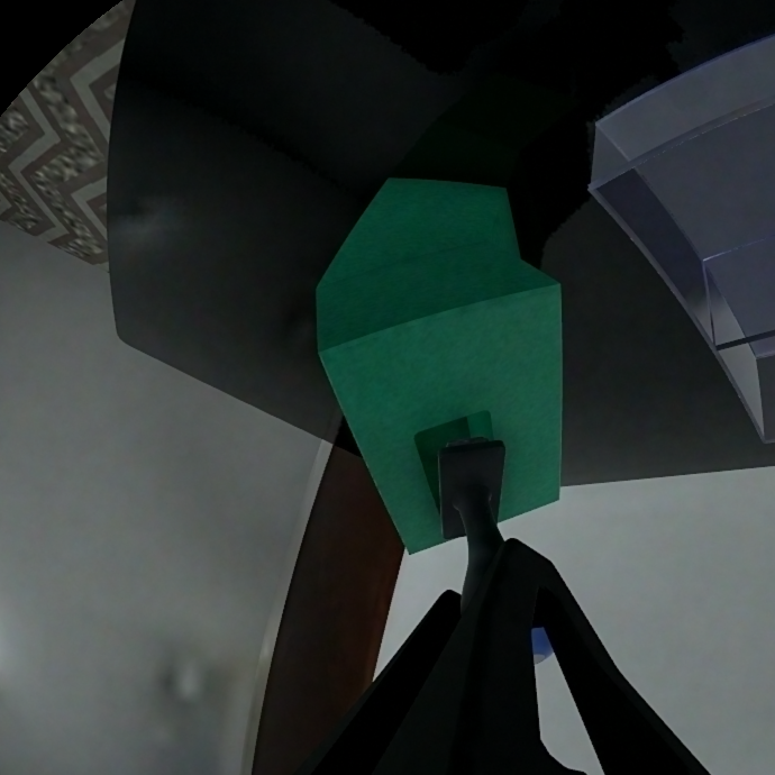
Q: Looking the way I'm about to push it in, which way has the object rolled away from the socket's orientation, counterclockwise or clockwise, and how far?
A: Clockwise, 9°.

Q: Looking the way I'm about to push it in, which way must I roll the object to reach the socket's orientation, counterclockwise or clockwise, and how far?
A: Counterclockwise, 9°.

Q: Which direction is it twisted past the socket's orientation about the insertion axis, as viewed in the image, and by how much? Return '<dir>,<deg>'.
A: clockwise,9

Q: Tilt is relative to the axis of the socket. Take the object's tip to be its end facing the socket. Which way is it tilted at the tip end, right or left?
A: right

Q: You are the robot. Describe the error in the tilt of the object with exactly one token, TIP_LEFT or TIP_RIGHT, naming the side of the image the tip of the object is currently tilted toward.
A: TIP_RIGHT

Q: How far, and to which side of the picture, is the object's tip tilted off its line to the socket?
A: 6° to the right
